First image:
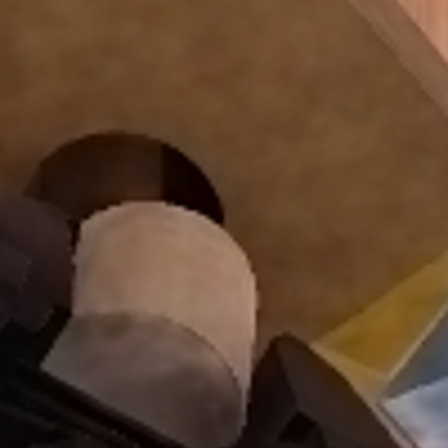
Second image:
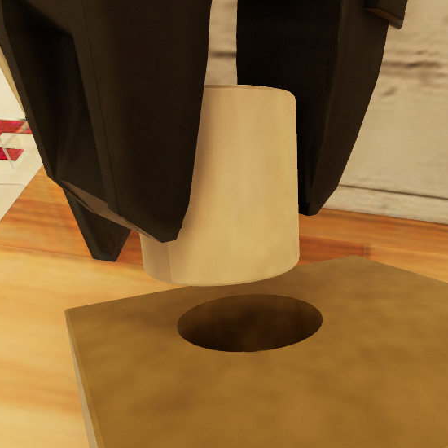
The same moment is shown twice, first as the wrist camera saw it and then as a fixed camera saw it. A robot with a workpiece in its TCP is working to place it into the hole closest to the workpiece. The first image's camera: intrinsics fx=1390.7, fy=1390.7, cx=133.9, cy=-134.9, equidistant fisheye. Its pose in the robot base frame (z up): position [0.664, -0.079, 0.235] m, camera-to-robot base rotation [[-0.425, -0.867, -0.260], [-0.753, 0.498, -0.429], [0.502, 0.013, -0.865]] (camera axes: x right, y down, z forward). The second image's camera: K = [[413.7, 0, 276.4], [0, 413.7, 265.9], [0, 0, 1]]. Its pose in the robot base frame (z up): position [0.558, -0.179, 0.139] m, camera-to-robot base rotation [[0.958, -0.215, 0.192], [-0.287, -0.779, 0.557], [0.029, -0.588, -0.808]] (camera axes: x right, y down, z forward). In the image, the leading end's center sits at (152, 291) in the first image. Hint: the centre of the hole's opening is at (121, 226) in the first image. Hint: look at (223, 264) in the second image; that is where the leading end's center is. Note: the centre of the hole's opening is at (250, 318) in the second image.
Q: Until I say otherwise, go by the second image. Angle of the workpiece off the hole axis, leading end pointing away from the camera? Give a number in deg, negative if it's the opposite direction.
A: 0
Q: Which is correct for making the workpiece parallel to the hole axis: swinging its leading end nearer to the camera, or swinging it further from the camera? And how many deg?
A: 0°
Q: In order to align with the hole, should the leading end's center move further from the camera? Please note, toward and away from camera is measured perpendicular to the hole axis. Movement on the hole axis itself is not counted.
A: yes
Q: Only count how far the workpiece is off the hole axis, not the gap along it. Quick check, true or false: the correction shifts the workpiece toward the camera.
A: False
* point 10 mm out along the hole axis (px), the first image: (111, 257)
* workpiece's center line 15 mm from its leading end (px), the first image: (139, 347)
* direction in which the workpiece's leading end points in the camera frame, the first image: [0.12, -0.21, 0.97]
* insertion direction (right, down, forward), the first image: [0.12, -0.20, 0.97]
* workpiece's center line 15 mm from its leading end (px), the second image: (217, 184)
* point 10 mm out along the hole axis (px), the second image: (248, 273)
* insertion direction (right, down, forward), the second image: [0.03, 0.96, 0.27]
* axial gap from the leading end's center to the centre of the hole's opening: 1.35 cm
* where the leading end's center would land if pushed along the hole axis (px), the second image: (227, 329)
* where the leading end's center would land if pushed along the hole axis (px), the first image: (162, 247)
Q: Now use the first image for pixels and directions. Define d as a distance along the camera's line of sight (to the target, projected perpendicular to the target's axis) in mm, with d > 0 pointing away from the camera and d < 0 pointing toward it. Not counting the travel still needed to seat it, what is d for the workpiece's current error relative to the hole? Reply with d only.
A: 1.7
